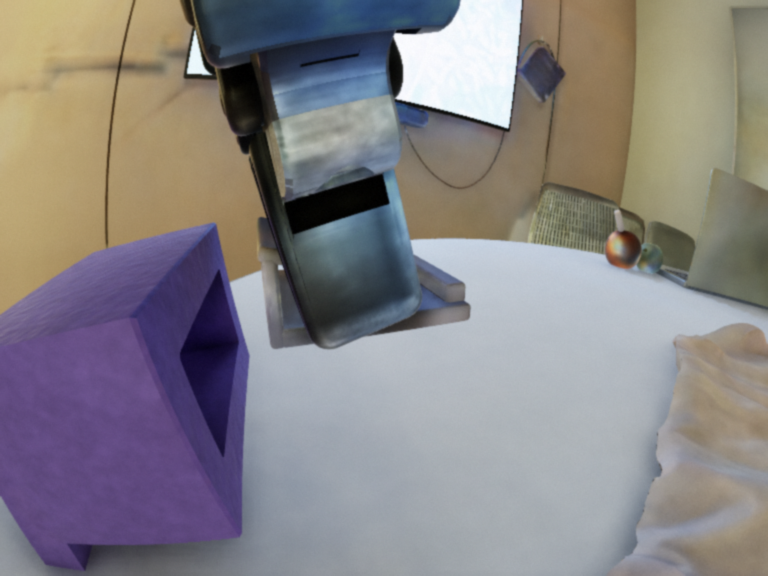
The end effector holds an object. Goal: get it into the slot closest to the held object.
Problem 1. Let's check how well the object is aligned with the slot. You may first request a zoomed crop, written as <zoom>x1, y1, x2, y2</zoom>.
<zoom>100, 120, 530, 550</zoom>
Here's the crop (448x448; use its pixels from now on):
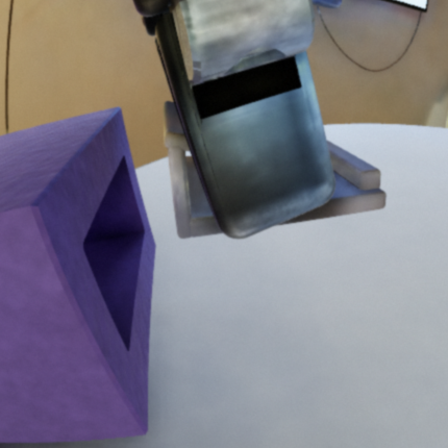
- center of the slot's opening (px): [122, 235]
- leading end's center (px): [166, 157]
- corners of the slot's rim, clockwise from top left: [124, 154], [144, 230], [129, 353], [82, 245]
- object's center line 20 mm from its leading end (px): [254, 148]
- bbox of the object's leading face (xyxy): [162, 101, 175, 241]
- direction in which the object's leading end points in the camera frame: [-0.95, 0.11, -0.30]
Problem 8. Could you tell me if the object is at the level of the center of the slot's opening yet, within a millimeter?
no
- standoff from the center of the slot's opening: 10 mm
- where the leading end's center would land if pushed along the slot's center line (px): [121, 166]
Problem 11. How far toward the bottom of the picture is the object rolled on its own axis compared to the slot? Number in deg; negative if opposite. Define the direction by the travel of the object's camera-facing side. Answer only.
-1
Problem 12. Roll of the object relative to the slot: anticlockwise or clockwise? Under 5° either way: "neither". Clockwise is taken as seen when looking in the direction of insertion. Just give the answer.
neither
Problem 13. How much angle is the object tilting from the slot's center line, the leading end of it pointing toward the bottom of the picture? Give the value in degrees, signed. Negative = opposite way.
-5
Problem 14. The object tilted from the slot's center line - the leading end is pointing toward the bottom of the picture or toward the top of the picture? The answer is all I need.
up
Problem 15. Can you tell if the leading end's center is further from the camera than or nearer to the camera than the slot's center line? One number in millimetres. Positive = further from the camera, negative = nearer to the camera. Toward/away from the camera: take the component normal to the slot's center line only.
12
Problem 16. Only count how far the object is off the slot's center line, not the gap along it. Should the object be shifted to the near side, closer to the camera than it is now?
Yes
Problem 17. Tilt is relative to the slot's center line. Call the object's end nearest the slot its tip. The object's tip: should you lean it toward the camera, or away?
away
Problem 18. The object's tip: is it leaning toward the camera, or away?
toward
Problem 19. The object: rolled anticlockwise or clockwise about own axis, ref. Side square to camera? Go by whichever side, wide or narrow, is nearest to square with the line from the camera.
anticlockwise
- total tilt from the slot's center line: 7°
